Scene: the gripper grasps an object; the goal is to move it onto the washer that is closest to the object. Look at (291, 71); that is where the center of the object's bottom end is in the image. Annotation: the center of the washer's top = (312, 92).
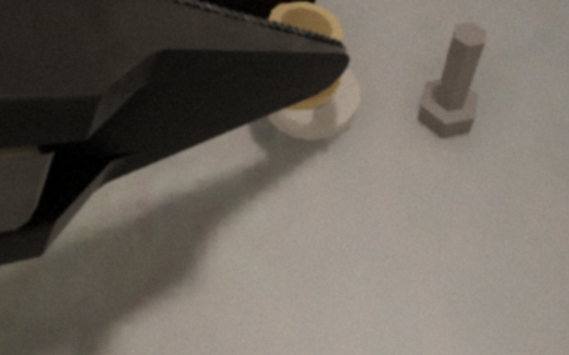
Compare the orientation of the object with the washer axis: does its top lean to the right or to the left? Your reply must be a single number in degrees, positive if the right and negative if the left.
+15
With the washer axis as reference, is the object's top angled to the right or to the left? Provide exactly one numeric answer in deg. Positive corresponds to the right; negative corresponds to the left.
+15
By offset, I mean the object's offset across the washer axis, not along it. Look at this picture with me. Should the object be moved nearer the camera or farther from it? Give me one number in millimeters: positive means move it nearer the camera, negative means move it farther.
-4.8 mm
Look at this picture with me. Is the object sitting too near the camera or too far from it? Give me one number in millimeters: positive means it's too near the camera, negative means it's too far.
+4.8 mm
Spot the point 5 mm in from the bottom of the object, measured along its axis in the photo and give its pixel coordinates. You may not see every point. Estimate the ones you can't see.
(299, 47)
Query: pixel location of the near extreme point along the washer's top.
(314, 133)
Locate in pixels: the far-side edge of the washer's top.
(310, 56)
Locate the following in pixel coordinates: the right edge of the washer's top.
(360, 89)
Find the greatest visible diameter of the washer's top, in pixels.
97 px
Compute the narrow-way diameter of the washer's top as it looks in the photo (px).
75 px
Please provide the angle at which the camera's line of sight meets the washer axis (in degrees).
38°
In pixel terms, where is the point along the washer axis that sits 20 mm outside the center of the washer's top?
(310, 1)
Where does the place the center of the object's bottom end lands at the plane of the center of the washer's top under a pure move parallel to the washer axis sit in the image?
(294, 116)
